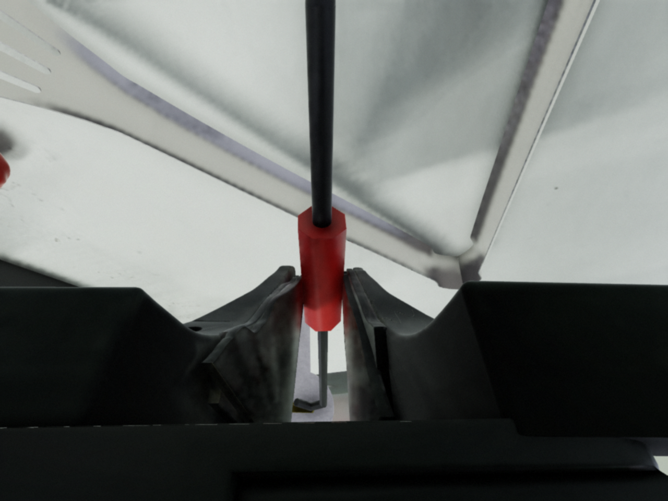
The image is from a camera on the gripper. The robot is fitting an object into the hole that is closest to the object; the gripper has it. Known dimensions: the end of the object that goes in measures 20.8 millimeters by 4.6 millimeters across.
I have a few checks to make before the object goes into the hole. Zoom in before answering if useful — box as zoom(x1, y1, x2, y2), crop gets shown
zoom(260, 330, 360, 430)
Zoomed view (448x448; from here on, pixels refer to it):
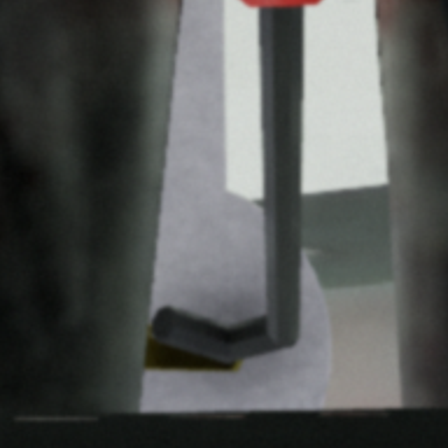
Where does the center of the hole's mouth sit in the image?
x=166, y=347
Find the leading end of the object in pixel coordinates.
x=230, y=350
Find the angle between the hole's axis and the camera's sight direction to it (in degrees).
8 degrees
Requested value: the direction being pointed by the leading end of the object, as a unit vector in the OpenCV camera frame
[-0.02, 0.66, 0.75]
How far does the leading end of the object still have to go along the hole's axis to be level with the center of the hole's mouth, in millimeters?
Unclear from nearly end-on: roughly 10 to 39 mm. A look from the side would settle it.
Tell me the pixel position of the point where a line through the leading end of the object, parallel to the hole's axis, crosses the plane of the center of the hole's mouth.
x=229, y=365
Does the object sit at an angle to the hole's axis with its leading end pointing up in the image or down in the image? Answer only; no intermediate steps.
Down
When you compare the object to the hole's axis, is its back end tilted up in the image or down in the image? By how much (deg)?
Up, 10 degrees
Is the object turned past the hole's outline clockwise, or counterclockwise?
counterclockwise
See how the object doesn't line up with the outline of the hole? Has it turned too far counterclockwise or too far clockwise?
counterclockwise
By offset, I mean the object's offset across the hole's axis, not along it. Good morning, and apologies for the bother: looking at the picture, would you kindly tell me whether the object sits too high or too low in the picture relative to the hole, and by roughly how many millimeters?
Too low, by 2 mm
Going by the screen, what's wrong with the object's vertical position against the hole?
It's low
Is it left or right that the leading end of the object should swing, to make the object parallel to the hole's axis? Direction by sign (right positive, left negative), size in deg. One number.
-3
